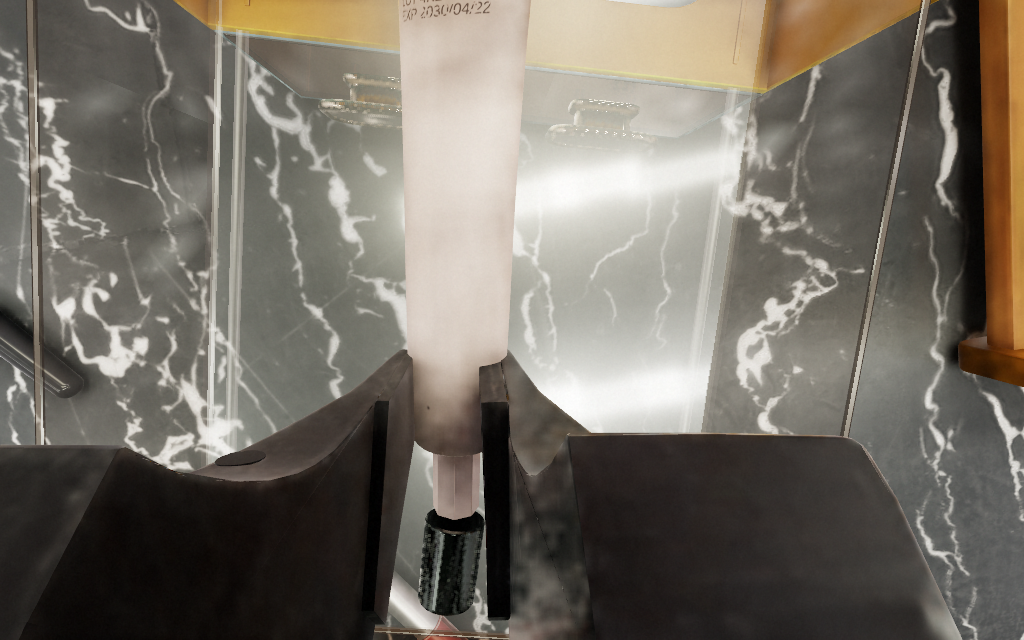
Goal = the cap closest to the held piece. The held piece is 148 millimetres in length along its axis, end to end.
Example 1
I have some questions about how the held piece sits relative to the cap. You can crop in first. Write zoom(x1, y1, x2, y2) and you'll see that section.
zoom(360, 360, 580, 580)
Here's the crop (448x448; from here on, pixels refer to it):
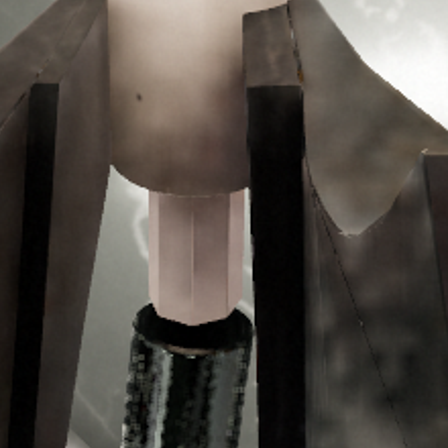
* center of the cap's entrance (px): [194, 323]
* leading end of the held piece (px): [195, 295]
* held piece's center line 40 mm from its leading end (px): [198, 34]
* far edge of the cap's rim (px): [197, 300]
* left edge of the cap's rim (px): [142, 319]
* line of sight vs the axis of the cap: 63 degrees
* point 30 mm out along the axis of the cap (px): [217, 121]
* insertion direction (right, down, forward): [-0.12, 0.99, 0.11]
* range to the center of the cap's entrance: 17.0 cm
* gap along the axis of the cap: 5.0 mm
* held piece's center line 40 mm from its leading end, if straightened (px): [228, 19]
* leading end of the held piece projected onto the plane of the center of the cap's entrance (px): [191, 329]

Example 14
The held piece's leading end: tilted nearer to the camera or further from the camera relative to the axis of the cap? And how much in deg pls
further, 11 degrees

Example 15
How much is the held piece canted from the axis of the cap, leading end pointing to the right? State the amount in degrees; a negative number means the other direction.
5

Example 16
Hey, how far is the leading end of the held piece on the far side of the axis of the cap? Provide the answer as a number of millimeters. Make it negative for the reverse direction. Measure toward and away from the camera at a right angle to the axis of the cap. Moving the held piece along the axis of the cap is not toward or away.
-1.6

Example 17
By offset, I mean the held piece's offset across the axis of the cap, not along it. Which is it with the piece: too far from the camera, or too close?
Too close to the camera, 1.6 mm.
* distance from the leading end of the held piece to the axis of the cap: 1.6 mm
